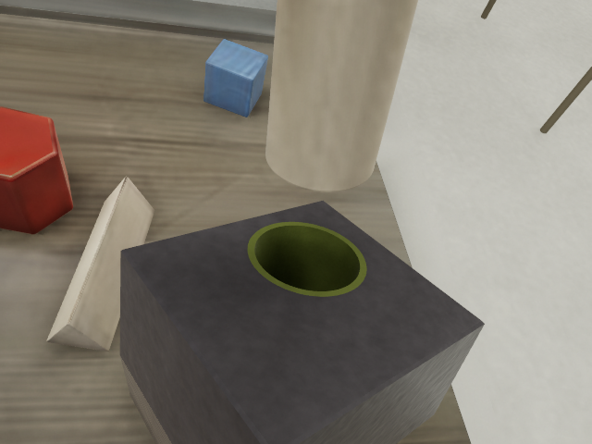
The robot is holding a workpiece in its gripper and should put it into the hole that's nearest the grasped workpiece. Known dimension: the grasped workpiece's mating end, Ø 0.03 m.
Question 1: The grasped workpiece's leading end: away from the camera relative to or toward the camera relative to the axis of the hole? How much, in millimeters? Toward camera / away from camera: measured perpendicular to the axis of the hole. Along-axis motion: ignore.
toward, 1 mm
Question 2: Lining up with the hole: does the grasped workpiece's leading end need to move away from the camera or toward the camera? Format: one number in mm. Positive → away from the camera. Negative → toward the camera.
1
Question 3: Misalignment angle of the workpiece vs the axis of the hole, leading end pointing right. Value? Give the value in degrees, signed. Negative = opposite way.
4
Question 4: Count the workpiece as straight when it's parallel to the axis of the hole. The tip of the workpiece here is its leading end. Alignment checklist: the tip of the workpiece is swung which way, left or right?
right
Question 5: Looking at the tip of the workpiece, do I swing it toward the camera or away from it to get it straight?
Toward
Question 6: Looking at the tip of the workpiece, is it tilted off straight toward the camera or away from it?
Away
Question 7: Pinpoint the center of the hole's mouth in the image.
(307, 255)
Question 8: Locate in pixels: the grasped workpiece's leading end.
(319, 159)
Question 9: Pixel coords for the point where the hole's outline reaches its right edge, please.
(360, 269)
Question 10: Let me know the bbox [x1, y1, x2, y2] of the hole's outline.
[254, 225, 359, 291]
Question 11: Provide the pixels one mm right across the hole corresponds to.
3.2
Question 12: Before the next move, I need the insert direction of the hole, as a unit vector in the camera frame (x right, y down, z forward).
[-0.20, 0.83, 0.52]
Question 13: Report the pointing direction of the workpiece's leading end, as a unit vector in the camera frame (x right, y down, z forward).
[-0.10, 0.74, 0.67]
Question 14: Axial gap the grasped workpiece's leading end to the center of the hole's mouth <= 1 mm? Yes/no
no
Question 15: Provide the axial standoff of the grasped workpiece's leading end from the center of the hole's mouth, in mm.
32 mm
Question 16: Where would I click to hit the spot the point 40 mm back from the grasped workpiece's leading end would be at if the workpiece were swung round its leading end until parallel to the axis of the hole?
(358, 2)
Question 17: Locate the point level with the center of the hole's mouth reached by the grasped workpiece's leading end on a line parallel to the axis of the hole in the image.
(296, 254)
